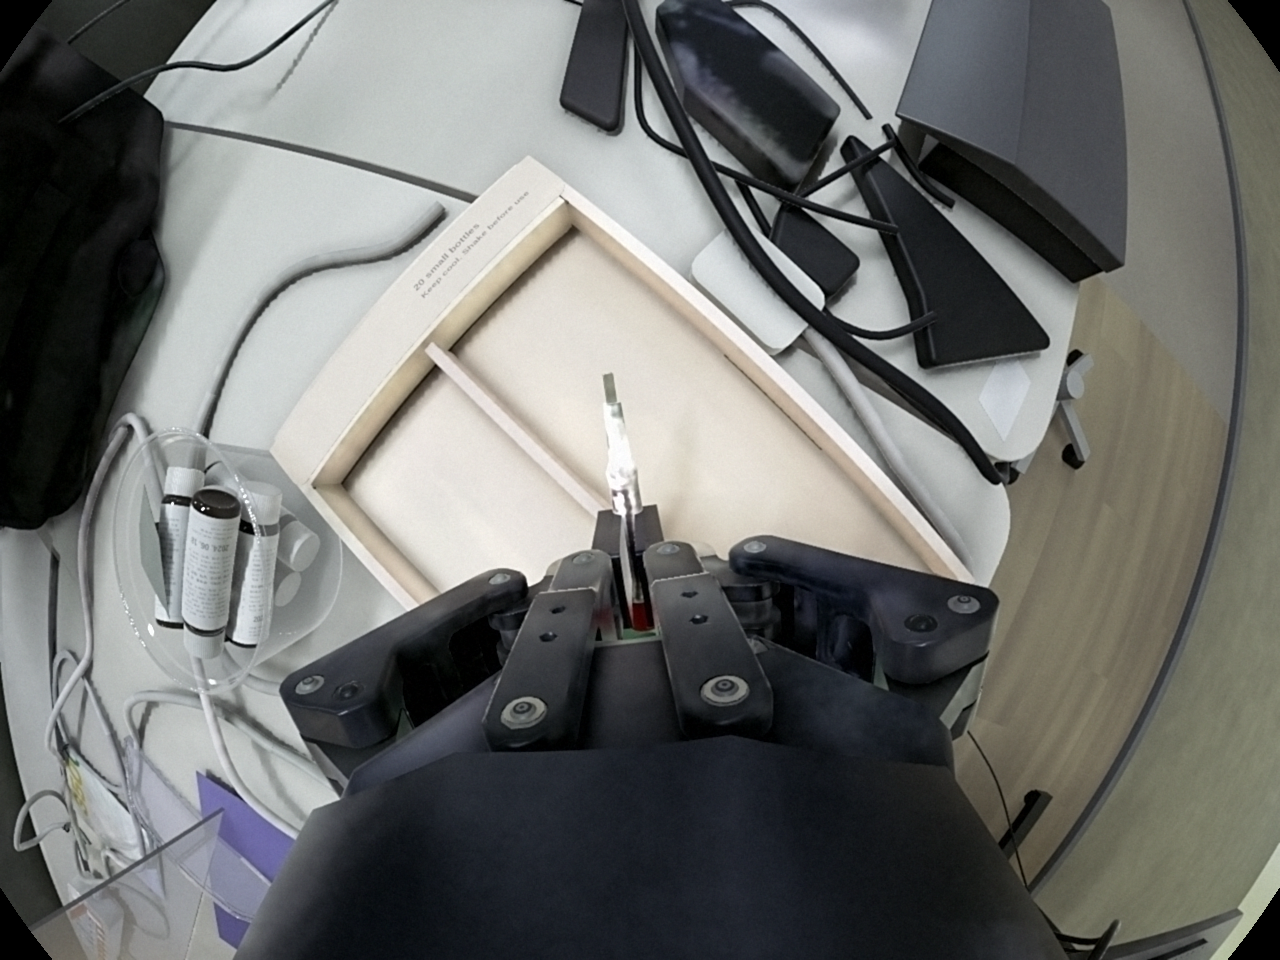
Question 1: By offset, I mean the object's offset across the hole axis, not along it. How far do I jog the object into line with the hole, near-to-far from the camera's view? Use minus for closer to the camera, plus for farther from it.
+3.3 mm

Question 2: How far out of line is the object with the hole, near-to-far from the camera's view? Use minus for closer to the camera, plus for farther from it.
-3.3 mm

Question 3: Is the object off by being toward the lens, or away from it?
Toward the lens, 3.3 mm.
